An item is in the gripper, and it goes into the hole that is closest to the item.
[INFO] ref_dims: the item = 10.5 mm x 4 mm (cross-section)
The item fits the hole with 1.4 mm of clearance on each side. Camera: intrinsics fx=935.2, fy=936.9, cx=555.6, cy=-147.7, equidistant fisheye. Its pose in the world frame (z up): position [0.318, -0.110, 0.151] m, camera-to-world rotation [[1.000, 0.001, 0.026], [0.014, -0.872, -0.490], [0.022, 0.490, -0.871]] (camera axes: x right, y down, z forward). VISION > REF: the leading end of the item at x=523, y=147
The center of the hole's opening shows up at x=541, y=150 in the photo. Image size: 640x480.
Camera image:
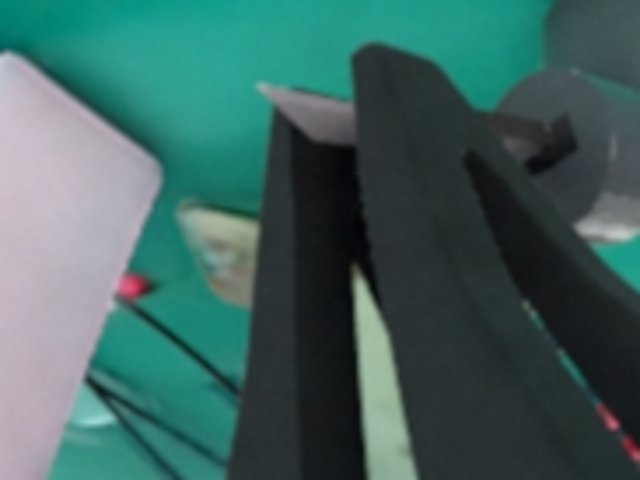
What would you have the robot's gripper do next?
Tilt the item's tail end 2.9° up in the image and 16.1° away from the camera, pivoting on its leading end. Then push it straight in.
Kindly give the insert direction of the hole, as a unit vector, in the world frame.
[0.64, -0.66, -0.39]
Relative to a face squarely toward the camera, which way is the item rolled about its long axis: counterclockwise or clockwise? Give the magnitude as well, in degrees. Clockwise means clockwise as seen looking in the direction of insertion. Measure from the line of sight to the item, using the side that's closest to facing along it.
Counterclockwise, 33.5°
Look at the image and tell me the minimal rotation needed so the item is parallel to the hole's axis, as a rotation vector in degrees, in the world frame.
[-6, -12, 10]
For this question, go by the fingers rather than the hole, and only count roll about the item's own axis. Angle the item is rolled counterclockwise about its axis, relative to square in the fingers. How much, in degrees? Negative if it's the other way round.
-0.1
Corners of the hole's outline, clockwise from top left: x=506, y=151, x=567, y=111, x=580, y=149, x=517, y=188
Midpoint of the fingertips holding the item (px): x=353, y=77
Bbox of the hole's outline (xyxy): [506, 111, 580, 188]
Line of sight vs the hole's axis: 40.9°
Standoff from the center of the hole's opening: 3.8 mm
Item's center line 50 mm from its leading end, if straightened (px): x=245, y=70
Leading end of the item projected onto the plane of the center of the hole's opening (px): x=539, y=151
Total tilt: 16.3°
